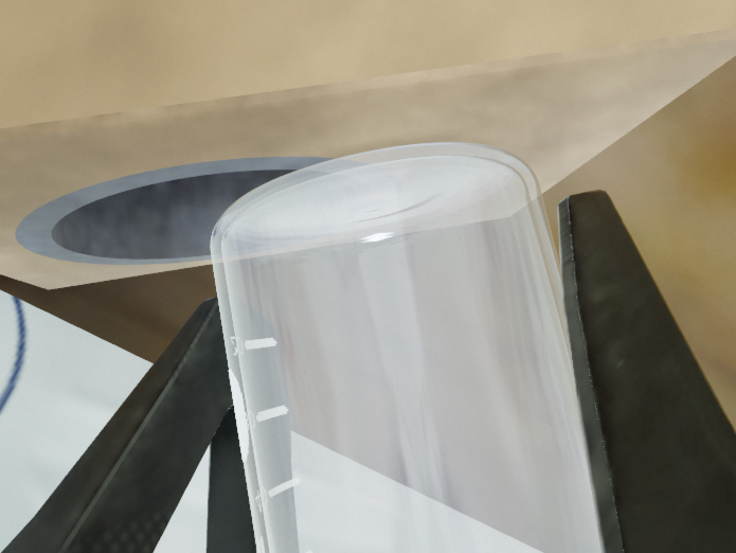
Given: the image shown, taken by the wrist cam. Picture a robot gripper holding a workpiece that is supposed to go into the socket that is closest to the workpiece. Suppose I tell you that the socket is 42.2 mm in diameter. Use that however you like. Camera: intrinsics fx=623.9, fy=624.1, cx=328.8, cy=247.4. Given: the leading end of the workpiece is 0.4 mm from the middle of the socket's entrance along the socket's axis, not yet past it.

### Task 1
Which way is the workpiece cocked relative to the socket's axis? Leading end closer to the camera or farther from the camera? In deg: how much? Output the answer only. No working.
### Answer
0 degrees

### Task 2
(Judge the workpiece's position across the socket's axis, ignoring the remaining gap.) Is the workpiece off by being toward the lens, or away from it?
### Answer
Toward the lens, 5.6 mm.

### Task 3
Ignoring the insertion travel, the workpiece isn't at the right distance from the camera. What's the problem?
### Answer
It's too close to the camera.

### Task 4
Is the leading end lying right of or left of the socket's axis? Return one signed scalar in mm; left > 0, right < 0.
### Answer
-19.7

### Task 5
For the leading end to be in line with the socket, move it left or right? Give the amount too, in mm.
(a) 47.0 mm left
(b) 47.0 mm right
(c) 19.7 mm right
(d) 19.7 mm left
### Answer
d

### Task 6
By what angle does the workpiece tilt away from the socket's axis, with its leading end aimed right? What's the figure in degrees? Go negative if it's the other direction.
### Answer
-1
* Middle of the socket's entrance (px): [220, 223]
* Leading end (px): [366, 192]
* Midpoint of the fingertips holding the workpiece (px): [392, 274]
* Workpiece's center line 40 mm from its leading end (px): [432, 516]
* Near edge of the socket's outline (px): [189, 177]
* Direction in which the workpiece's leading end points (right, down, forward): [-0.18, -0.97, 0.18]
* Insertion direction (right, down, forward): [-0.17, -0.97, 0.18]
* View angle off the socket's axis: 76 degrees
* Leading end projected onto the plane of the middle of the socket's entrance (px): [365, 189]
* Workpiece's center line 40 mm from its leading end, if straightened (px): [427, 517]
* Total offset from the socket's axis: 20.4 mm
